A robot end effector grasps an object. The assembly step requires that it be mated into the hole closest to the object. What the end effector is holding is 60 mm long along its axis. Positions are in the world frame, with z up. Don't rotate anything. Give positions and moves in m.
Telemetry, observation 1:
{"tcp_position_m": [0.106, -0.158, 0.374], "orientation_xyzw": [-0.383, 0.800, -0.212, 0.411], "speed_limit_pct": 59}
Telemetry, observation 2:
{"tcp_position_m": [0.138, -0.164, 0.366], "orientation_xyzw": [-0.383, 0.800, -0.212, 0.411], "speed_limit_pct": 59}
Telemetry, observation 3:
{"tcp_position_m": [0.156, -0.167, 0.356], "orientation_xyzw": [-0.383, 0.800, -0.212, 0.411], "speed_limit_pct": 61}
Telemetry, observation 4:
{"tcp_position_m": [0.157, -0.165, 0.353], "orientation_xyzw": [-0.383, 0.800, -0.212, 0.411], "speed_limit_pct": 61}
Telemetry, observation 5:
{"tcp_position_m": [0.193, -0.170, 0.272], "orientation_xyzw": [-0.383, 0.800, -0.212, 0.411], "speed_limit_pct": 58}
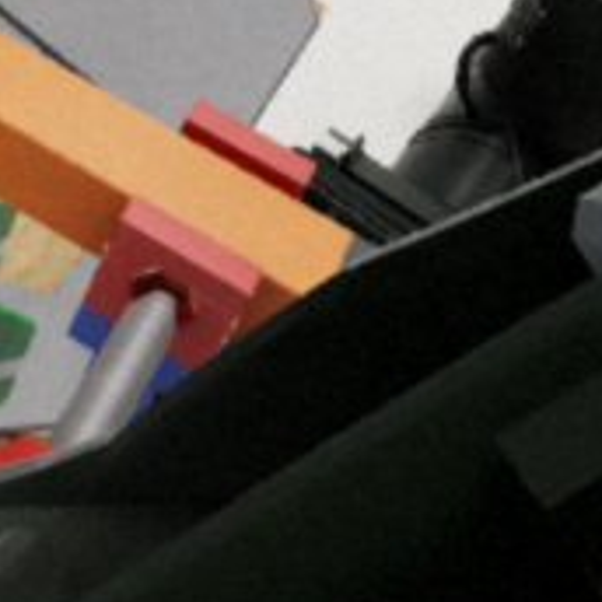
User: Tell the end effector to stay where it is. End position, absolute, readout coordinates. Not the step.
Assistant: [0.193, -0.170, 0.272]

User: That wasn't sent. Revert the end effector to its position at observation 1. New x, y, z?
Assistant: [0.106, -0.158, 0.374]
